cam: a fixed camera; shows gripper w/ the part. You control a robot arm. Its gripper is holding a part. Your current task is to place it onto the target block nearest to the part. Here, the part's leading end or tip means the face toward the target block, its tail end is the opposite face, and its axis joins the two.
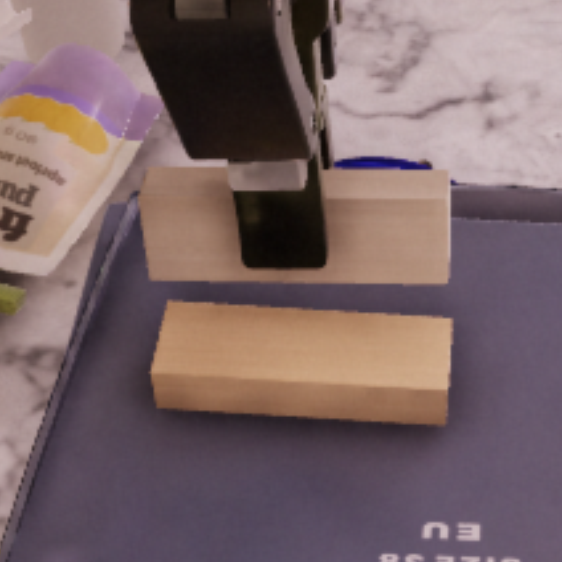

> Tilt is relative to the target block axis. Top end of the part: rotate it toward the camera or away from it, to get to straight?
Toward

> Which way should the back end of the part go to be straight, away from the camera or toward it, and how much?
Toward the camera, 12 degrees.

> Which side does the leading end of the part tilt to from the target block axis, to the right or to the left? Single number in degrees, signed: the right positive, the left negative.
+1

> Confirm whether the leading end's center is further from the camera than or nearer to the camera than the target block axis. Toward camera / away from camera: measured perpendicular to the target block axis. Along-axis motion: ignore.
further

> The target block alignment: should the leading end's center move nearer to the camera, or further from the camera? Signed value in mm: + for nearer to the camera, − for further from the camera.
+12.5
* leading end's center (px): (301, 267)
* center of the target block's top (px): (304, 344)
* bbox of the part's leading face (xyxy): [149, 249, 449, 285]
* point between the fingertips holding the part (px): (290, 238)
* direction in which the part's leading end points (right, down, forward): [0.00, 0.80, 0.60]
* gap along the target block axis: 15.6 mm
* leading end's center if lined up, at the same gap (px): (302, 302)
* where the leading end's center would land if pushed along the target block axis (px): (303, 308)
